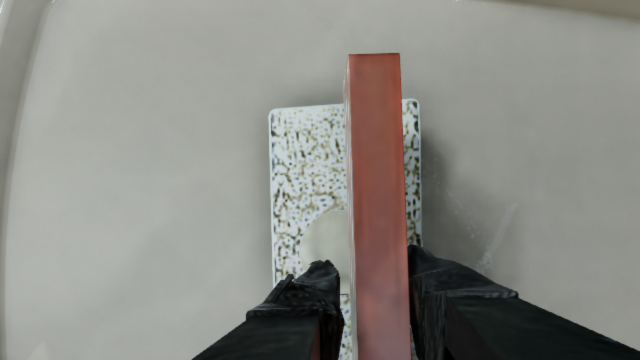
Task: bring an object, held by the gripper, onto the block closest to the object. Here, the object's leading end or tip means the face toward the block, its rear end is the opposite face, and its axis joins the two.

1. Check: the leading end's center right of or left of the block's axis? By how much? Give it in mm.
Right, 4.6 mm
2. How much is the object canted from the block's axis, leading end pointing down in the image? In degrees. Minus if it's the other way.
0
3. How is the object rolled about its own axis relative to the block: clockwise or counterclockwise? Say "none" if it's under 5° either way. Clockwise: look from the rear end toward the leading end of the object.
none
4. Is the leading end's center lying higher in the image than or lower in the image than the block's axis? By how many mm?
Lower, 1.1 mm
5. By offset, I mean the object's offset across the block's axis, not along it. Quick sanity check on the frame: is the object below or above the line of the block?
Below
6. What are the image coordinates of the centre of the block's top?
(346, 247)
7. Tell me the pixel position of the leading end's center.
(370, 252)
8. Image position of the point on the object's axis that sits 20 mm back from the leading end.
(379, 254)
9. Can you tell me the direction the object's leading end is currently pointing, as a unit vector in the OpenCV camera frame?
[0.00, 0.08, 1.00]
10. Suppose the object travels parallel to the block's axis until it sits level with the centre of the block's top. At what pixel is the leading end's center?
(365, 251)
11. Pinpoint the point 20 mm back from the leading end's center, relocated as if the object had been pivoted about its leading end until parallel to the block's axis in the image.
(379, 253)
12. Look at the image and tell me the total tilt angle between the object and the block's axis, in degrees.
0°
